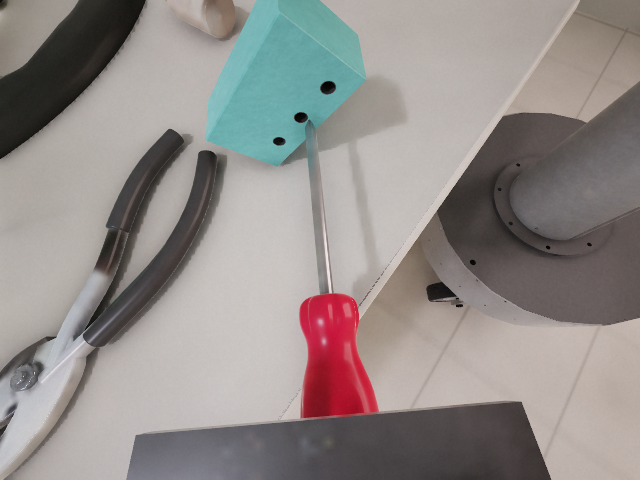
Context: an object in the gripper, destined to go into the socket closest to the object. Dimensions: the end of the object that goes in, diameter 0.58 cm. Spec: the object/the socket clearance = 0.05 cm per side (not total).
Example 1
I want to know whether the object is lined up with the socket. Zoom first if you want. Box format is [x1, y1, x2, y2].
[250, 80, 350, 180]
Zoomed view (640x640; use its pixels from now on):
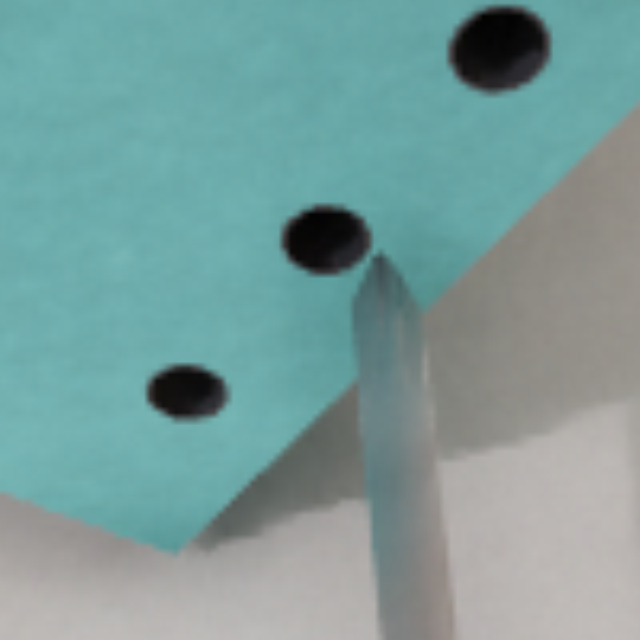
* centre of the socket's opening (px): [326, 240]
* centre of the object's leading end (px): [381, 258]
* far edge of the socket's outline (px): [329, 271]
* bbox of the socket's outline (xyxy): [285, 208, 367, 271]
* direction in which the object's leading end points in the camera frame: [-0.09, -0.93, 0.35]
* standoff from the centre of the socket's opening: 2.4 mm
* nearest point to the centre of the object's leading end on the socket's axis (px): [327, 264]
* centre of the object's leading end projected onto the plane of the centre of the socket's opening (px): [379, 235]
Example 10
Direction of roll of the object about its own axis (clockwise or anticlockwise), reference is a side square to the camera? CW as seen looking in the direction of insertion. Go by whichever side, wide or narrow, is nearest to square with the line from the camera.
anticlockwise
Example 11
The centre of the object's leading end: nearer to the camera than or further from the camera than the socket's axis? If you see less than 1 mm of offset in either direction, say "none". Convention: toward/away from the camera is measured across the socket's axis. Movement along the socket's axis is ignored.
none
